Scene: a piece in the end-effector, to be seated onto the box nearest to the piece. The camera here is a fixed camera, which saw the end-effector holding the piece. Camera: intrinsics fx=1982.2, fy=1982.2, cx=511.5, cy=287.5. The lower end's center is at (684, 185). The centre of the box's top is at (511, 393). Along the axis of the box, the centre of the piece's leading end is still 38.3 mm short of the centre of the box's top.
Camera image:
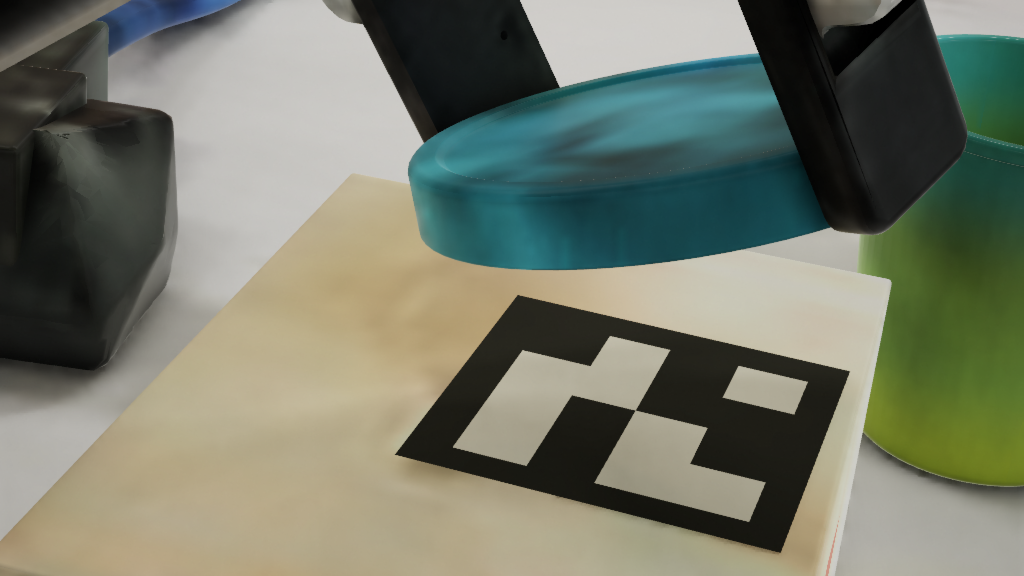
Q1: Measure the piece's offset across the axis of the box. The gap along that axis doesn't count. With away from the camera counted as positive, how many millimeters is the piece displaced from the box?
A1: -5.7 mm
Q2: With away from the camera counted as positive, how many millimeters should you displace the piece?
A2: 5.7 mm
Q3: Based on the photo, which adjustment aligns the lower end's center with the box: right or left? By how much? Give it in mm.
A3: 20.5 mm left
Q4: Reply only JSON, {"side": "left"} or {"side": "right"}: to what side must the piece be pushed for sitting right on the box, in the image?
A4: {"side": "left"}
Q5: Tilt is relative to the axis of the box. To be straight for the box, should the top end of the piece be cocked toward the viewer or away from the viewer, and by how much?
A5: Toward the viewer, 9°
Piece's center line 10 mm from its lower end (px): (672, 112)
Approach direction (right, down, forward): [-0.09, 0.89, 0.45]
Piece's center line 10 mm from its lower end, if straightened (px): (694, 115)
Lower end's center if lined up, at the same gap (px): (535, 151)
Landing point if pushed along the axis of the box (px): (650, 431)
